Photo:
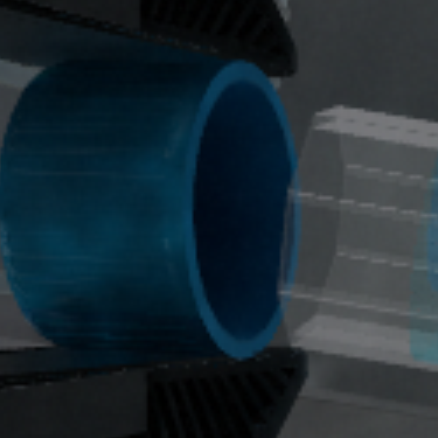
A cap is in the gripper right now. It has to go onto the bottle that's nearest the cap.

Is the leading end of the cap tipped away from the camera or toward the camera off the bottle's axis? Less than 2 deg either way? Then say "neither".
toward

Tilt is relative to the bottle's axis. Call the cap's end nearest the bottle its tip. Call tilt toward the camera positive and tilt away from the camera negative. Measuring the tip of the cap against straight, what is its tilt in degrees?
+6°

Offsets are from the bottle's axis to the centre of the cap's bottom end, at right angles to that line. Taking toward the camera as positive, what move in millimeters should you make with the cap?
3.1 mm

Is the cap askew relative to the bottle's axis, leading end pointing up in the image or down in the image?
up

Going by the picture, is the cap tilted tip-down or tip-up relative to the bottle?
tip-up

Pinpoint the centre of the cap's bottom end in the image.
x=248, y=211

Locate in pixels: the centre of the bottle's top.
x=314, y=225

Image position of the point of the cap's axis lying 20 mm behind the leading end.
x=67, y=207

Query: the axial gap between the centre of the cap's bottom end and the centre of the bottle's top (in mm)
7.9 mm

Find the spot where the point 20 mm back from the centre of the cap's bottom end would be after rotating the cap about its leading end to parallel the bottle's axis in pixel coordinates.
x=61, y=180

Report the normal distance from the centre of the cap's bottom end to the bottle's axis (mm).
3.1 mm

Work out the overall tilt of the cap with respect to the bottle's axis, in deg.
10 deg
